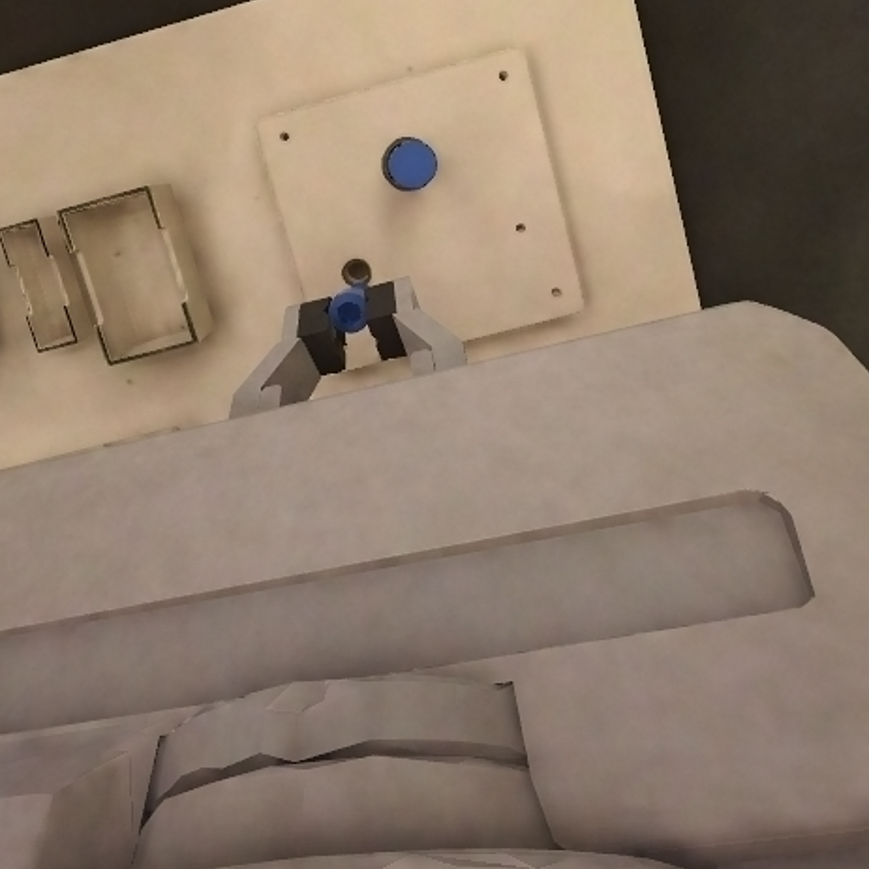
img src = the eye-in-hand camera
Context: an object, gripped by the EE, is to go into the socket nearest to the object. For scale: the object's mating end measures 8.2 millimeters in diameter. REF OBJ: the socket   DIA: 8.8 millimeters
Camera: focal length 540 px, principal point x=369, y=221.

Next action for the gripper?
Tilt the object's tail end 4 degrees right, pivoting on its leading end. Move the object 3 mm left and 1 mm up in the image. Then guide it straight in.
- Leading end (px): x=360, y=293
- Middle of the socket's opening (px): x=356, y=273
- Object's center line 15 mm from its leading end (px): x=354, y=303
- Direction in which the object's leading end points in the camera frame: [0.11, -0.08, 0.99]
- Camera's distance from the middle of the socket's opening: 22.4 cm
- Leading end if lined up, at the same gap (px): x=351, y=291
